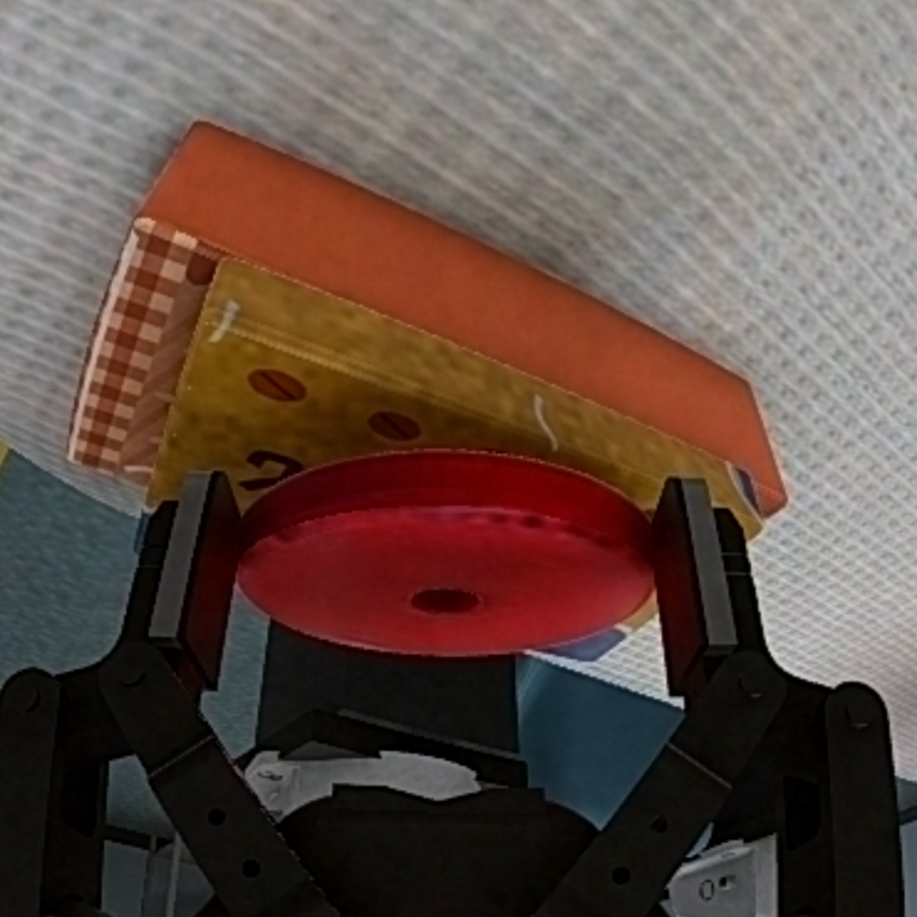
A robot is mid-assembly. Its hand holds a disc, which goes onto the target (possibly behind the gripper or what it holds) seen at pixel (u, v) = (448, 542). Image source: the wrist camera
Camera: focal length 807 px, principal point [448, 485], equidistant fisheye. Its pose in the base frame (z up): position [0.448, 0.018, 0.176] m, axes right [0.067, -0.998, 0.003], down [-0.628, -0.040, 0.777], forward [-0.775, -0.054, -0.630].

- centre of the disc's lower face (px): [446, 548]
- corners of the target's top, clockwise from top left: [201, 317], [783, 519], [590, 667], [132, 557]
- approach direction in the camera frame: [0.00, -0.78, 0.63]
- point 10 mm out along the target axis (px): [448, 575]
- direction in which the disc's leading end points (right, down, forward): [0.02, -0.89, 0.46]
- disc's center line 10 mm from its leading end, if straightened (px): [446, 585]
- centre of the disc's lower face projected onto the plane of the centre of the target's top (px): [446, 498]

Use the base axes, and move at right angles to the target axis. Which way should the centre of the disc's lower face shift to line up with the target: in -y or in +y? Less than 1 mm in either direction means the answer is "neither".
-y

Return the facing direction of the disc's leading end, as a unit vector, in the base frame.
[0.20, 0.00, -0.98]

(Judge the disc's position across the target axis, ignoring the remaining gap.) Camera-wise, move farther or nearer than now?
Farther

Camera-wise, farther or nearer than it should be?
Nearer

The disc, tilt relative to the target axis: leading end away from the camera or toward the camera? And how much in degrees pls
toward, 11°

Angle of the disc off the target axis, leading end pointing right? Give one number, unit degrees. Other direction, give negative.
1
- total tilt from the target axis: 12°
